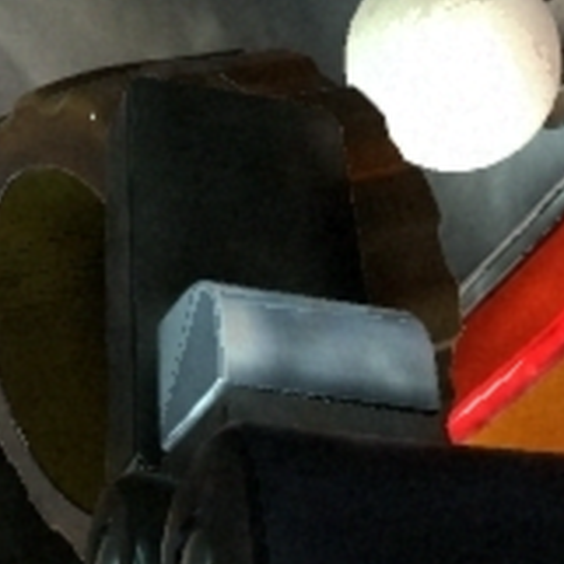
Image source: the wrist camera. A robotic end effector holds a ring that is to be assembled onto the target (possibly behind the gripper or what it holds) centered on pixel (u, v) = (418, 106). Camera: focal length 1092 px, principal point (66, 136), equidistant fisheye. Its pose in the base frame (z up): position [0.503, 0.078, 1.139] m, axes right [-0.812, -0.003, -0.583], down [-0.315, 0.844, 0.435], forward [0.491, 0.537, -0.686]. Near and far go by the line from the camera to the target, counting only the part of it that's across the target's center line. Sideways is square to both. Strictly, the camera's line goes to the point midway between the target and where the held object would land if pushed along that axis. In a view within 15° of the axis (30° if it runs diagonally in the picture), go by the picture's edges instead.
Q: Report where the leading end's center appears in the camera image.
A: (280, 288)
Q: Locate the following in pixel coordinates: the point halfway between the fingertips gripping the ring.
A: (115, 257)
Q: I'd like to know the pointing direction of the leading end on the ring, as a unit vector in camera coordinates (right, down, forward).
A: [0.86, -0.13, 0.50]
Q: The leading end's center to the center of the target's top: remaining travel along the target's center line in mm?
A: 47 mm
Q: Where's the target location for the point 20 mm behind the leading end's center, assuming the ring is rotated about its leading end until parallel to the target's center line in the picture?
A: (201, 381)
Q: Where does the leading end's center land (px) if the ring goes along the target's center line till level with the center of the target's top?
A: (407, 130)
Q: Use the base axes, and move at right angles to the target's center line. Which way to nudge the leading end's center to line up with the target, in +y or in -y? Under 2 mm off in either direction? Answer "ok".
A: -y
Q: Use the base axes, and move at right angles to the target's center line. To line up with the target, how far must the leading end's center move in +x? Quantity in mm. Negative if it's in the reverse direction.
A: -1
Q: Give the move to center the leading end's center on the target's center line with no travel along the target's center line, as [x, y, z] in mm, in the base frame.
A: [-0.9, -4.9, 0.0]
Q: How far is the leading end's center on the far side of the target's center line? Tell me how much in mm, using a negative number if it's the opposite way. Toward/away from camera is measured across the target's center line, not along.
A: +5
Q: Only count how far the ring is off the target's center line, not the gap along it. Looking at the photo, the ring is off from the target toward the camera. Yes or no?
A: No
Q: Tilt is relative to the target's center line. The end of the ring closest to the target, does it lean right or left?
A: It leans right.
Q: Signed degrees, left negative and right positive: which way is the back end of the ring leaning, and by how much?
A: -26°
